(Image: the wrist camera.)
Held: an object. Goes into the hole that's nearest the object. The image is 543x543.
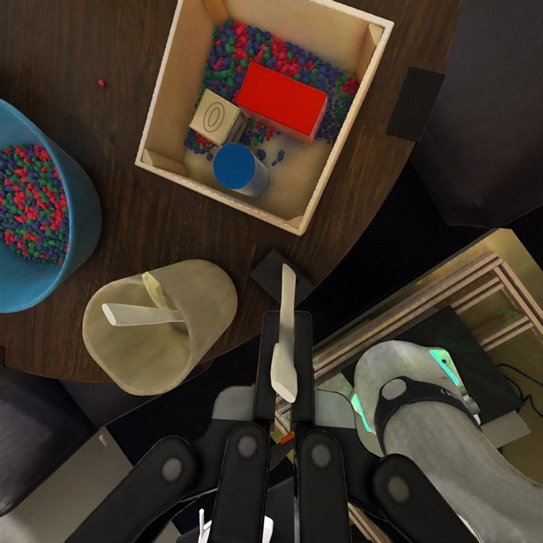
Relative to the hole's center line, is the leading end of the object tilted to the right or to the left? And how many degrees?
5° left

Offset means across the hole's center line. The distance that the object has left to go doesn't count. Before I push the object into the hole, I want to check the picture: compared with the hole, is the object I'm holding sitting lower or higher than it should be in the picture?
higher

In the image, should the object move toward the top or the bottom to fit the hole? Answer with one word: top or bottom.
bottom

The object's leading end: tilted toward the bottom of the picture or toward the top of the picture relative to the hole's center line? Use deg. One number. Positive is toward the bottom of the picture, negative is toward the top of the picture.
-1

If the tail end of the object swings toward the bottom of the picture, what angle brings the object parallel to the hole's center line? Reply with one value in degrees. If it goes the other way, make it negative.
-1
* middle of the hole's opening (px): (289, 277)
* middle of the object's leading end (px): (289, 268)
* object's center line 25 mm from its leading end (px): (289, 275)
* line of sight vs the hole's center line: 13°
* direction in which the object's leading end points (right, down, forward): [0.07, -0.21, 0.97]

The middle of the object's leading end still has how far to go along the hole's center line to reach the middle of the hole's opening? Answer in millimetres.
Unclear when looking along the axis: roughly 0 to 9 mm. A look from the side would settle it.
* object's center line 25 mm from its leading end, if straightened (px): (286, 274)
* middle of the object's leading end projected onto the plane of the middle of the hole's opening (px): (289, 268)
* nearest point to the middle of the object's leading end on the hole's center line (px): (289, 277)
